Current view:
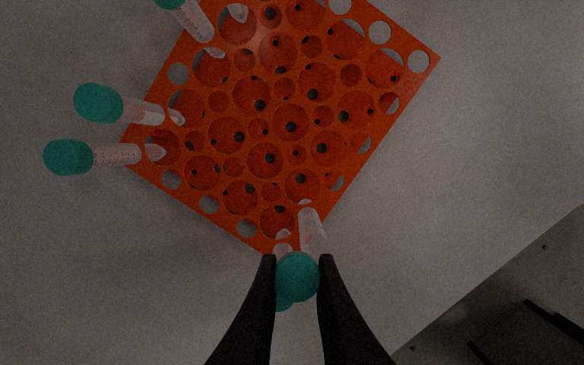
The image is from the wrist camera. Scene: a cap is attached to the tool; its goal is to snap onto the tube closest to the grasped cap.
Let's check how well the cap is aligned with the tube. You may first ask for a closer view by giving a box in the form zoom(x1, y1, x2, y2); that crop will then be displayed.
zoom(250, 210, 360, 320)
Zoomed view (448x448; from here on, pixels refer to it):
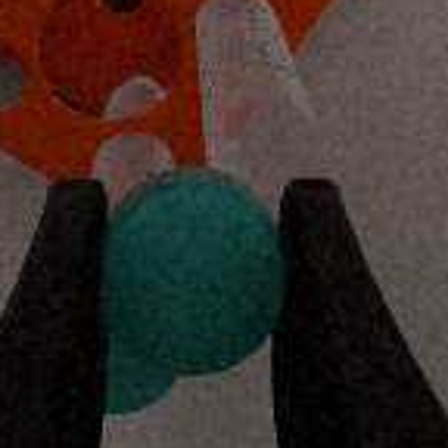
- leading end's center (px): (191, 258)
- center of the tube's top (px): (264, 149)
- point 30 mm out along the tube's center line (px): (286, 253)
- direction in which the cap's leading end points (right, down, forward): [0.01, 0.14, 0.99]
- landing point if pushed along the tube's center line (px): (188, 161)
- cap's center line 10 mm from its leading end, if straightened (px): (192, 305)
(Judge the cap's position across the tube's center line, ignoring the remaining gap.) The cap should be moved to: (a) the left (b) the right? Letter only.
b
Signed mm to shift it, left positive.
-10.9 mm
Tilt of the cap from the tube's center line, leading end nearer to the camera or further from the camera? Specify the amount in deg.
17 degrees further
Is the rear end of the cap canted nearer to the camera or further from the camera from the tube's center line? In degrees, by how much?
17 degrees nearer
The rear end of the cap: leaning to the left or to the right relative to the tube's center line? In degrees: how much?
2 degrees right
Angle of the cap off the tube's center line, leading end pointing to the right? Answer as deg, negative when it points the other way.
-2
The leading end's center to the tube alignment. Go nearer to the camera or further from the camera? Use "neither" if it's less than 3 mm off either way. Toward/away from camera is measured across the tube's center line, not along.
neither
